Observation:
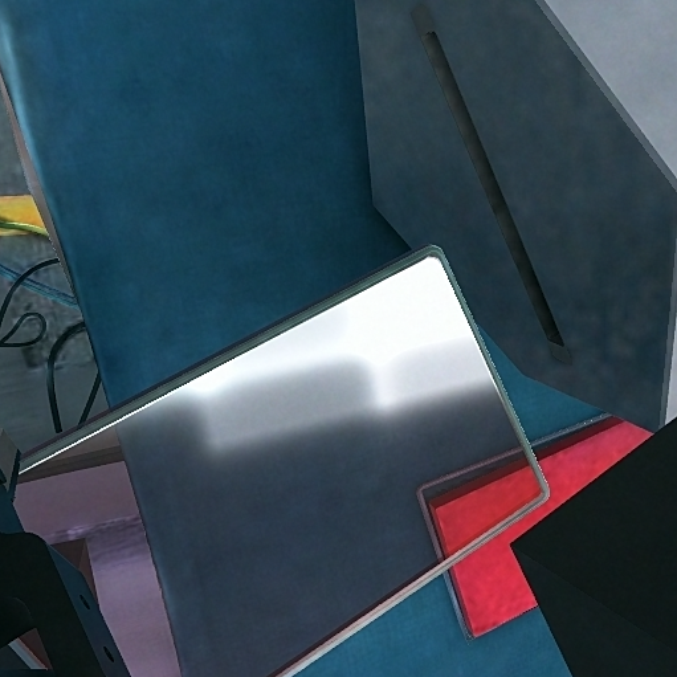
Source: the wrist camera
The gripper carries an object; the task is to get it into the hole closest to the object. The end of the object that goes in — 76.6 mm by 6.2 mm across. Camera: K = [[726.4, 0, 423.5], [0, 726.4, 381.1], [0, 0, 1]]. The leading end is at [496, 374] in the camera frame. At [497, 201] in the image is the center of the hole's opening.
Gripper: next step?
Move the object 36.1 mm toward the top of the picture and 13.9 mm toward the viewer. Then slide it straight in.
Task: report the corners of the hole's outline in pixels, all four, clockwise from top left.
[420, 37], [434, 28], [565, 347], [548, 342]
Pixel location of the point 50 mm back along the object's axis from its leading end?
[324, 479]
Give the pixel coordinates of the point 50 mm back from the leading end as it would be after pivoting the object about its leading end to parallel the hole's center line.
[324, 479]
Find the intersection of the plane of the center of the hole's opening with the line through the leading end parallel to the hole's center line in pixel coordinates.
[551, 341]
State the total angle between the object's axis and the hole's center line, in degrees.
0.1 degrees
